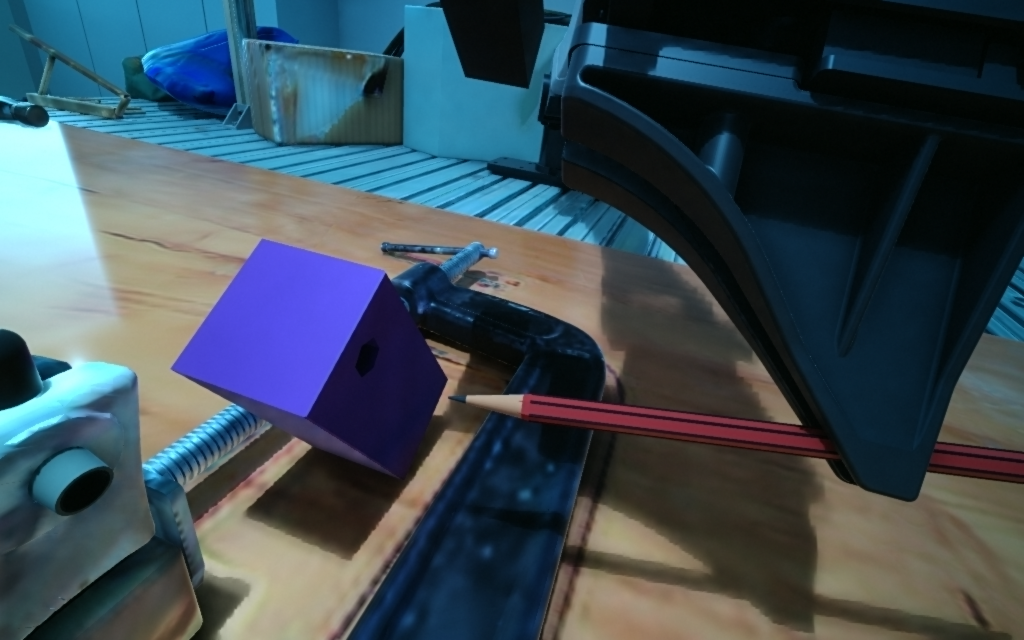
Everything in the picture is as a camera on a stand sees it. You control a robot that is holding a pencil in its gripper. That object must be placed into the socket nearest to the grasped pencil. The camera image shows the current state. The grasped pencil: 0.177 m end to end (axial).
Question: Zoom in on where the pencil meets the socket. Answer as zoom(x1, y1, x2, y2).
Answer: zoom(340, 300, 600, 560)
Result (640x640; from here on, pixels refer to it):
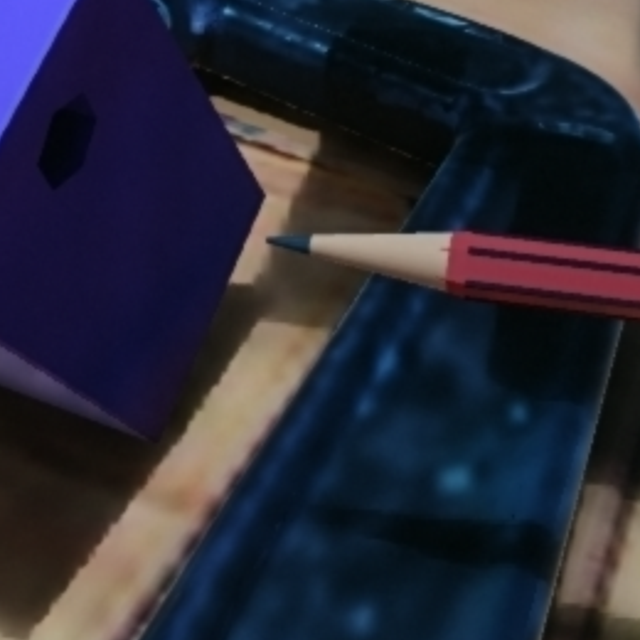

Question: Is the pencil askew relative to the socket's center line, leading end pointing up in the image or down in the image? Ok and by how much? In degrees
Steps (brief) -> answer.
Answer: Leading end at (266, 239)
30 mm back along its center line: (543, 273)
If it were straight, that would be at (532, 325)
The difference has a component of 52.7 px up in the image
At about 9.78 px/mm, that's 52.7 / 9.78 = 5.4 mm
Its back end leans asin(5.4 / 30) = 10° that way, so its leading end points down in the image
So: Down, 10 deg

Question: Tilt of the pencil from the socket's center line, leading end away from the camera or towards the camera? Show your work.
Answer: If it were straight, the pencil would be seen about 72° from end-on
It's seen about 77° from end-on
Its back end leans 77 - 72 = 5° away from the camera, so its leading end points towards the camera
So: Towards
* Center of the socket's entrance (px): (68, 141)
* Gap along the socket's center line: 26.2 mm
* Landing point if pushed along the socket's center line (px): (56, 172)
